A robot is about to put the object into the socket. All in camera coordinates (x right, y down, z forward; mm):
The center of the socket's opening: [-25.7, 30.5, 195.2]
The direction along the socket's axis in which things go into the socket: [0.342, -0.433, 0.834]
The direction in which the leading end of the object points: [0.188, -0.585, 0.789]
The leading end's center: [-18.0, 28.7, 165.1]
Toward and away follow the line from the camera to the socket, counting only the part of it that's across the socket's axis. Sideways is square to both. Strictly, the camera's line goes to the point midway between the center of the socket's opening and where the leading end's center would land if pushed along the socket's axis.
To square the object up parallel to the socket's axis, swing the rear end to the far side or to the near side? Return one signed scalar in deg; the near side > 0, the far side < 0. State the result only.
2.7
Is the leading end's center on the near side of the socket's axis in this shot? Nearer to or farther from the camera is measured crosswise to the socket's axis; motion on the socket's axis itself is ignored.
Yes
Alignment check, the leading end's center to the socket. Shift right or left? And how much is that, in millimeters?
Left, 5.0 mm
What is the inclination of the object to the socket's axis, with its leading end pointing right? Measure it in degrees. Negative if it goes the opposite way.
-12.4
